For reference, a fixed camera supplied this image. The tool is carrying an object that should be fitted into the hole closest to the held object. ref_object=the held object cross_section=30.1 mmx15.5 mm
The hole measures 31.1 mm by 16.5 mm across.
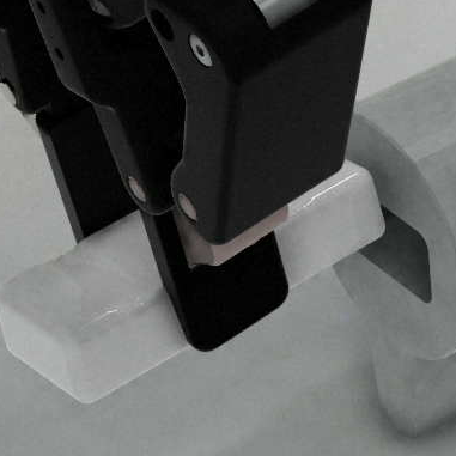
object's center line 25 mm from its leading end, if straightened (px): [231, 228]
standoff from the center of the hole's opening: 3 mm
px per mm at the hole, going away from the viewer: 2.3
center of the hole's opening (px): [381, 237]
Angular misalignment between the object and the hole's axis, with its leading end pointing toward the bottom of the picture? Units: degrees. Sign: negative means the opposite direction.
-4
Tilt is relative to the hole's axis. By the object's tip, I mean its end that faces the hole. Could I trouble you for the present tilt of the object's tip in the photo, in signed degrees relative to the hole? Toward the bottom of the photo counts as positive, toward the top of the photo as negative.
-4°
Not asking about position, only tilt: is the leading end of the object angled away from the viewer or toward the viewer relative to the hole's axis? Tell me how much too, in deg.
1 degree toward
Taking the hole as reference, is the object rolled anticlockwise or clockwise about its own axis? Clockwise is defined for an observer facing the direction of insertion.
anticlockwise
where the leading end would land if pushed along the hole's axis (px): [353, 172]
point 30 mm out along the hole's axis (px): [253, 299]
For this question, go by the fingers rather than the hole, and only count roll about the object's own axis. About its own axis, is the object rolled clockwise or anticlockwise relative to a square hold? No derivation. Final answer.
anticlockwise
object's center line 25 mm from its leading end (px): [235, 236]
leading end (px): [339, 178]
